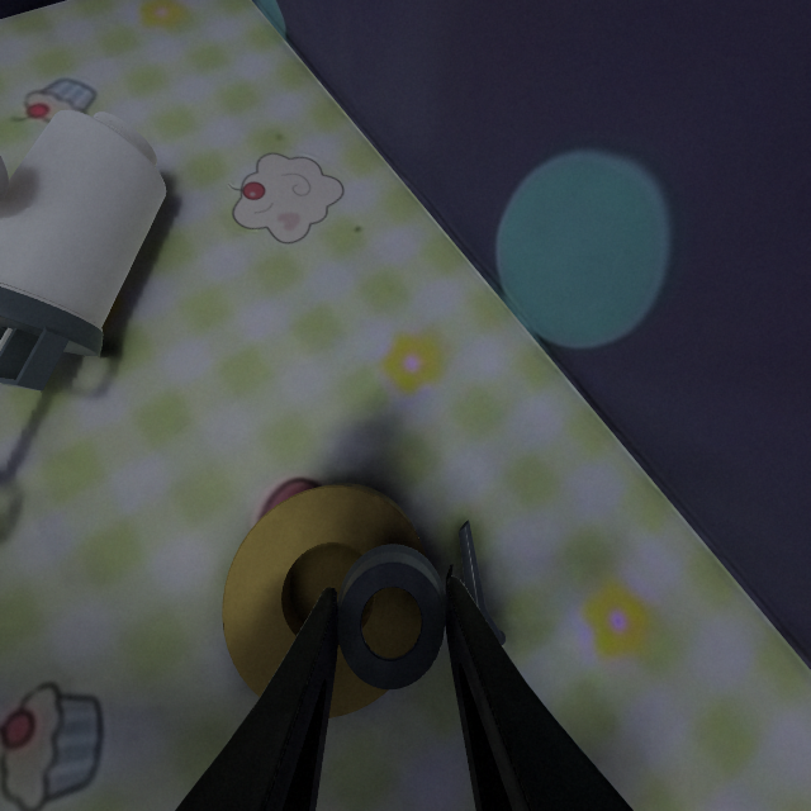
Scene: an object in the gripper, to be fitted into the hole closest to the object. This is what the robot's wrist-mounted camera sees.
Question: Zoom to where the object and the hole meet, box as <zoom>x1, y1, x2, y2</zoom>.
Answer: <zoom>210, 451, 570, 811</zoom>
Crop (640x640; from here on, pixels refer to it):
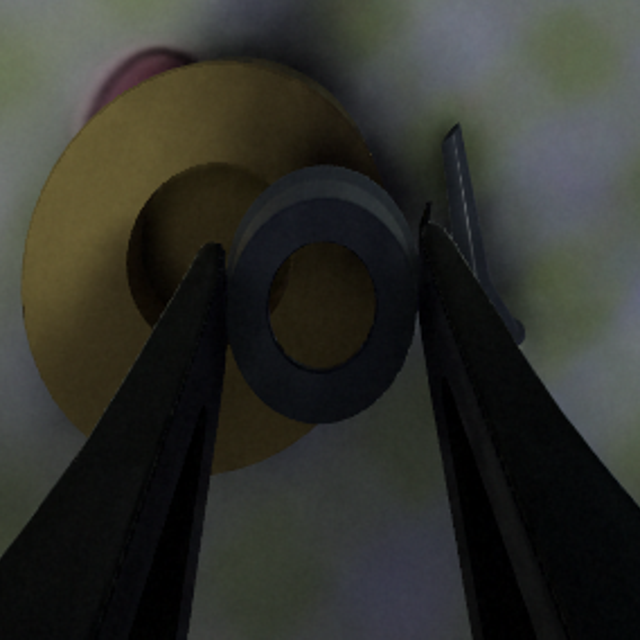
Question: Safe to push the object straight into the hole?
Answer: Not yet. Tilt the object's tail end 2 degrees right and 5 degrees away from the camera, pivoting on its leading end. Move the object 23.3 mm left and 10.2 mm away from the camera. Then slide it straight in.
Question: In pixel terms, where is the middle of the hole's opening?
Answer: (211, 252)
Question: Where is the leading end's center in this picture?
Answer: (322, 270)
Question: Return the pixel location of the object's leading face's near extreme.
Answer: (345, 167)
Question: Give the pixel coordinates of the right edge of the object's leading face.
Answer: (416, 294)
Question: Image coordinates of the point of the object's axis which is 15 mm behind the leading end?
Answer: (322, 304)
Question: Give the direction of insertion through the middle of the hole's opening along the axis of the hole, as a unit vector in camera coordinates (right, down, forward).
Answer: [-0.06, 0.22, 0.97]
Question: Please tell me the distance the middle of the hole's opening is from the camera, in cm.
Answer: 13.7 cm
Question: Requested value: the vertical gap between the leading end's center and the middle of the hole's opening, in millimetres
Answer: 20.6 mm
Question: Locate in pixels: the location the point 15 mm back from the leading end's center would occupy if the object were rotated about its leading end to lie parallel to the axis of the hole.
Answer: (323, 315)
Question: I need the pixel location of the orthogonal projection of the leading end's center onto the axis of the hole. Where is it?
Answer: (187, 301)
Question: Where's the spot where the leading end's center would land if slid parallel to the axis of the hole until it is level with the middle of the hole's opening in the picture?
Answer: (322, 228)
